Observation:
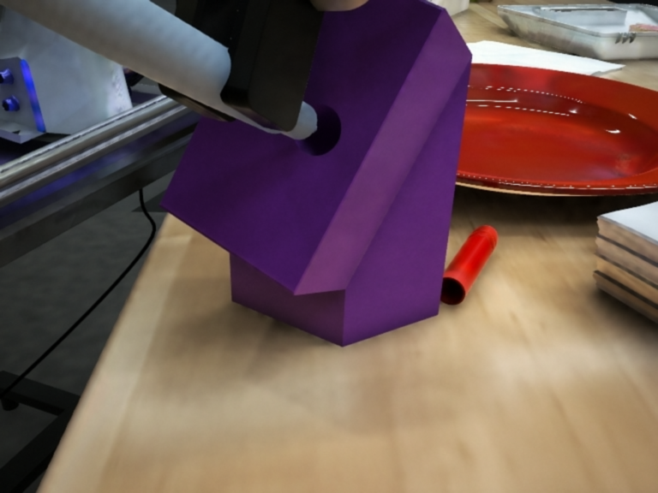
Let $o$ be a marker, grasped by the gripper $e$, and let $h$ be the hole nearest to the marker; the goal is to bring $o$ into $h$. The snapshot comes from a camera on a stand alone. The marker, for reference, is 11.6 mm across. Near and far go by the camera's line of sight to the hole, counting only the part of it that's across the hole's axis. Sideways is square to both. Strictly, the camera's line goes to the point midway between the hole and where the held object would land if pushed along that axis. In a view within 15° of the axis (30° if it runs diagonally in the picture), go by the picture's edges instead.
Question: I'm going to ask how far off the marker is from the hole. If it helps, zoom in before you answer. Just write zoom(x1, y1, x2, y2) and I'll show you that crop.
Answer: zoom(280, 80, 380, 180)
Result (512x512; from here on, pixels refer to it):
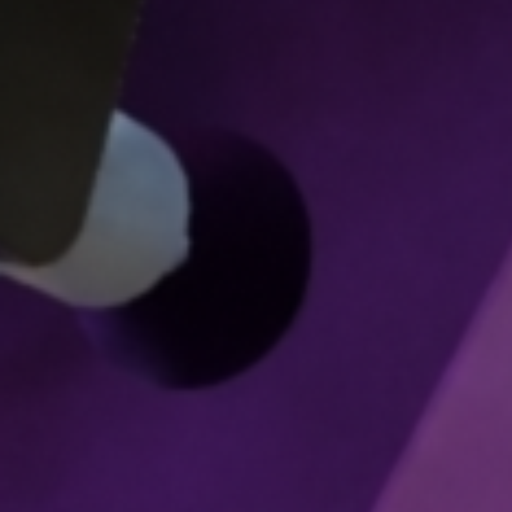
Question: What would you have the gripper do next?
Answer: It's lined up and straight, so slide it straight in.
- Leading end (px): [172, 251]
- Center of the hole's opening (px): [188, 257]
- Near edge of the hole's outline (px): [298, 309]
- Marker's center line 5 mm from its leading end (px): [134, 230]
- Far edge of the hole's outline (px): [81, 207]
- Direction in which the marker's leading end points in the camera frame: [0.36, 0.03, 0.93]
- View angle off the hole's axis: 26°
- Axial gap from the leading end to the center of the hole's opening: 2 mm
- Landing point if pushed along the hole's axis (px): [189, 259]
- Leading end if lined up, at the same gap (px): [171, 249]
